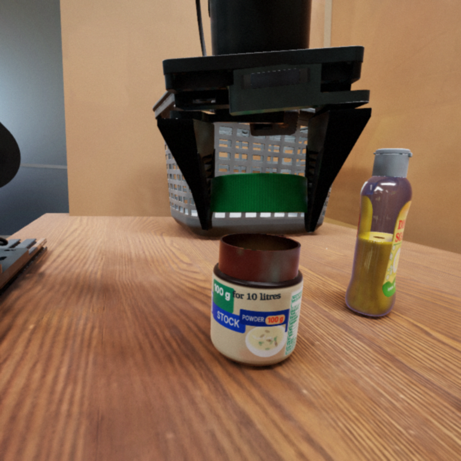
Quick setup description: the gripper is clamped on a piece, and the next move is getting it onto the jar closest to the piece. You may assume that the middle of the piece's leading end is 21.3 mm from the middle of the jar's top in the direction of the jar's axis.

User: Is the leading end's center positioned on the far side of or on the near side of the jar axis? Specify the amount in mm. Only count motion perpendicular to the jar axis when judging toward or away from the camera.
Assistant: Hard to tell from this view: somewhere between 14.0 mm to the near side and 1.0 mm to the far side. I'd look again from closer, or from another side.
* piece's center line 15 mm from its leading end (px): (258, 191)
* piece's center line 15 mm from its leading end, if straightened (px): (259, 191)
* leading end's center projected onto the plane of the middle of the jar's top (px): (255, 241)

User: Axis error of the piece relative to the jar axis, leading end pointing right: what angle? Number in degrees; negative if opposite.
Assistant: 4

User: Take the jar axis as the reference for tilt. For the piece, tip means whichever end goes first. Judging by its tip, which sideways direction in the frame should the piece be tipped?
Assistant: Left
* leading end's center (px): (258, 212)
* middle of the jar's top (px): (259, 240)
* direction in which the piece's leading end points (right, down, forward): [0.00, 1.00, 0.06]

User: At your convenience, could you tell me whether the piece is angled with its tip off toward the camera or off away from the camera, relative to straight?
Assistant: Toward

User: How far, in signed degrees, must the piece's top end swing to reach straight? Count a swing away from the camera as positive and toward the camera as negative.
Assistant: -7°
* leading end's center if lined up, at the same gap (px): (261, 212)
